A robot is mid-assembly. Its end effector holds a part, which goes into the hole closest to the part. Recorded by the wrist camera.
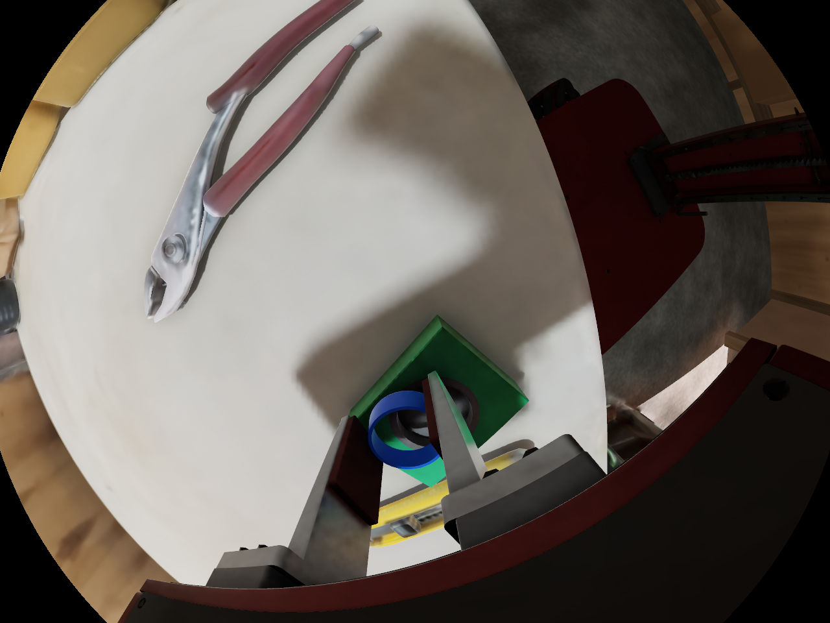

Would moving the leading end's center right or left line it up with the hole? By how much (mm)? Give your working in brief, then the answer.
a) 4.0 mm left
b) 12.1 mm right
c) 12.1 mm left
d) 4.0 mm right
Leading end at (407, 423), hole at (434, 417)
Gap along the axis ≈ 8.6 mm
Pushed straight in, it lands at (407, 413)
Its miss has a component of 26.6 px left
Scale that way ≈ 2.19 px/mm
Offset = 26.6 / 2.19 = 12.1 mm
Answer: b

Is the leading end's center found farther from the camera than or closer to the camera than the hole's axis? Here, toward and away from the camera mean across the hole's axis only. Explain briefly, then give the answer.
Leading end at (407, 423), hole at (434, 417)
Gap along the axis ≈ 8.6 mm
Pushed straight in, it lands at (407, 413)
Its miss has a component of 6.5 px closer to the camera
Scale that way ≈ 1.82 px/mm
Offset = 6.5 / 1.82 = 3.6 mm
Answer: closer
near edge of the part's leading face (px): (404, 390)
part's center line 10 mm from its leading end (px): (408, 437)
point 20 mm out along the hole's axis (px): (438, 443)
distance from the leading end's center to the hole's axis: 12.7 mm
